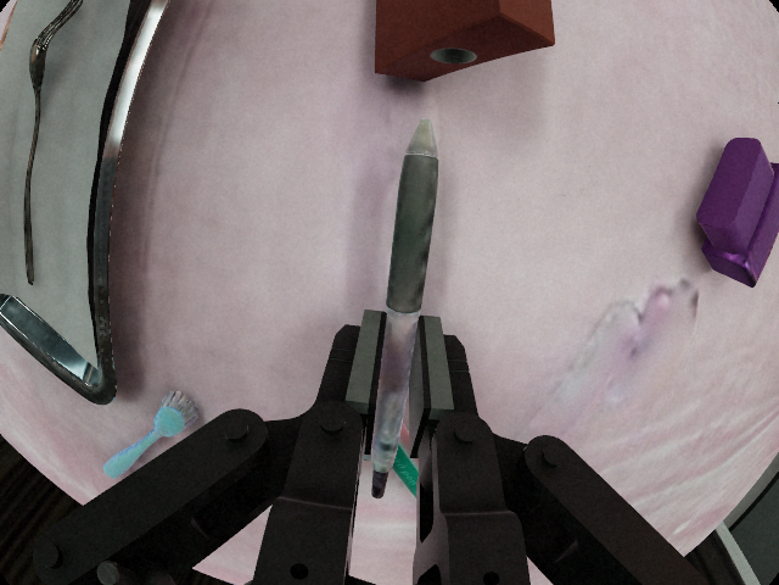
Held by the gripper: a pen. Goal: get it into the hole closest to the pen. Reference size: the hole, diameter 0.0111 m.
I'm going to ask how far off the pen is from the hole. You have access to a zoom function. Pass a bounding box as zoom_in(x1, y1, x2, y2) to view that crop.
zoom_in(240, 40, 560, 360)
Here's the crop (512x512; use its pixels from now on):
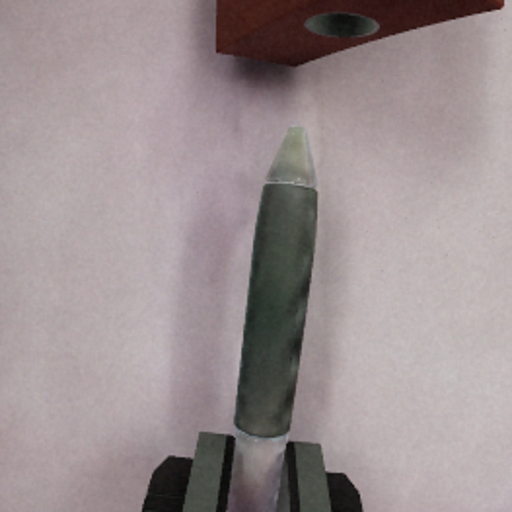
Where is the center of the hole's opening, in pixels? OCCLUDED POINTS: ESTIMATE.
[341, 25]
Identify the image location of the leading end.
[297, 127]
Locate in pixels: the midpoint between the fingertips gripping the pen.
[253, 499]
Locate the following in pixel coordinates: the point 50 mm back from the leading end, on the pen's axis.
[264, 411]
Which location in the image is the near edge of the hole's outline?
[343, 14]
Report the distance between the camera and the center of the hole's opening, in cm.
9.7 cm
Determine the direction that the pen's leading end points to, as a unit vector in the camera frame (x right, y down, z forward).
[0.10, -0.94, -0.33]
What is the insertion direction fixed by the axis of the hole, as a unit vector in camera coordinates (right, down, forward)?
[0.01, -0.94, -0.34]
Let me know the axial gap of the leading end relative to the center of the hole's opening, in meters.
0.0191 m
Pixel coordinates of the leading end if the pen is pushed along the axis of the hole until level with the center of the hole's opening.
[298, 23]
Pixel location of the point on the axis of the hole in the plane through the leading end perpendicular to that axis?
[341, 129]
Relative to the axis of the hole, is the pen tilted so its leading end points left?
No
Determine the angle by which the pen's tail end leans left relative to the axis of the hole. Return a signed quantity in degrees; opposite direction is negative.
5
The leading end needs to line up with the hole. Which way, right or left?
Right
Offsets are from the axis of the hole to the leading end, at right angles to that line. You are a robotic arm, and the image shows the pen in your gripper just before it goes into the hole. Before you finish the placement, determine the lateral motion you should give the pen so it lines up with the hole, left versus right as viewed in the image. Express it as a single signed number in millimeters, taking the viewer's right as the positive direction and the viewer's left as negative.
+7.3 mm
